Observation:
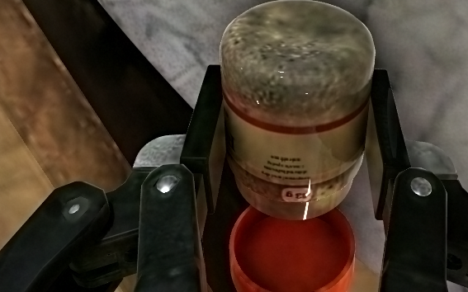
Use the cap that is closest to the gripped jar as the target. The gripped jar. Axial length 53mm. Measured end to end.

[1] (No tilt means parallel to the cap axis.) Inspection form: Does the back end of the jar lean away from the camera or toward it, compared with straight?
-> The back end leans 7° toward the camera.
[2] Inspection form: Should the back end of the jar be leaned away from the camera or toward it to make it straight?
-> The back end should be leaned 7° away from the camera.
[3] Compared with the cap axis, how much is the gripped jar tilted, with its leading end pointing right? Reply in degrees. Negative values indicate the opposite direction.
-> -1
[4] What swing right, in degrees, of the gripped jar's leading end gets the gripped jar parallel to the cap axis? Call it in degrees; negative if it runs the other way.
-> 1
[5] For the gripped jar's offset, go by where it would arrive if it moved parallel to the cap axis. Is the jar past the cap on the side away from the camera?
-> Yes
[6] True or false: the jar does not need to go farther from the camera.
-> True
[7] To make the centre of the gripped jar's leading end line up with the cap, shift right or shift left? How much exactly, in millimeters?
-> 0.4 mm left
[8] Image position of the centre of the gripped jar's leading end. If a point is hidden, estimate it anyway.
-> (294, 166)
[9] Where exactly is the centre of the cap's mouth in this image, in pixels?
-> (292, 237)
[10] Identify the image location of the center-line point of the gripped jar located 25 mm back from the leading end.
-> (296, 106)
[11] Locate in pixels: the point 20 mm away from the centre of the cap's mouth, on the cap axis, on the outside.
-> (292, 189)
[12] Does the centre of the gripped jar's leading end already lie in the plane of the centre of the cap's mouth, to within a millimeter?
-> No
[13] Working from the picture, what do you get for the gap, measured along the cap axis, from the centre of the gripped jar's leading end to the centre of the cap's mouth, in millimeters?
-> 27.5
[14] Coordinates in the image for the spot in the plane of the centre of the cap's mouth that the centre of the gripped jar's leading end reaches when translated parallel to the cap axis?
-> (293, 232)
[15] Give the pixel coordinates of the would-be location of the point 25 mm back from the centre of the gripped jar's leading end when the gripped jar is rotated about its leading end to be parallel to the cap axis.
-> (294, 100)
